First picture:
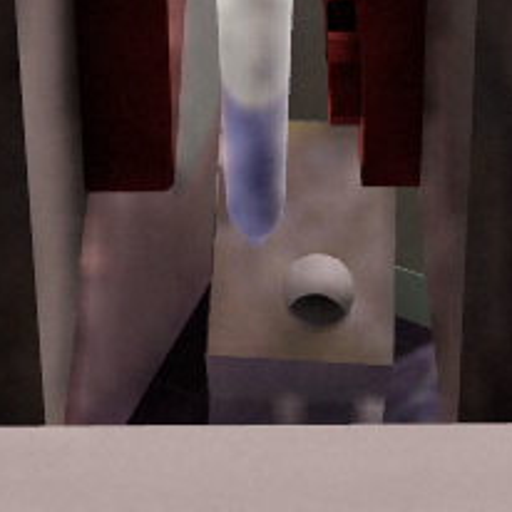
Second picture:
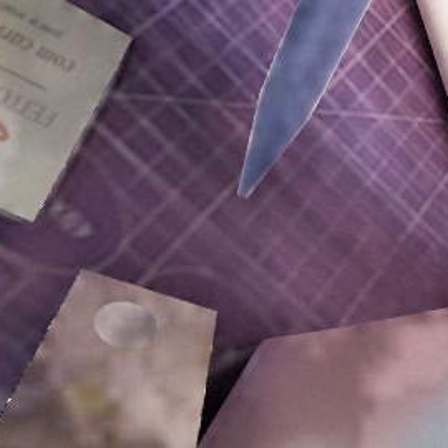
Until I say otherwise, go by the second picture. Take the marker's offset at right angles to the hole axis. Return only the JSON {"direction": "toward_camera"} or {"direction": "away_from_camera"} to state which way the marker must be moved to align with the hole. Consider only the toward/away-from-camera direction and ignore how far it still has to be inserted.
{"direction": "toward_camera"}
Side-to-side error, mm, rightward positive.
8.3 mm
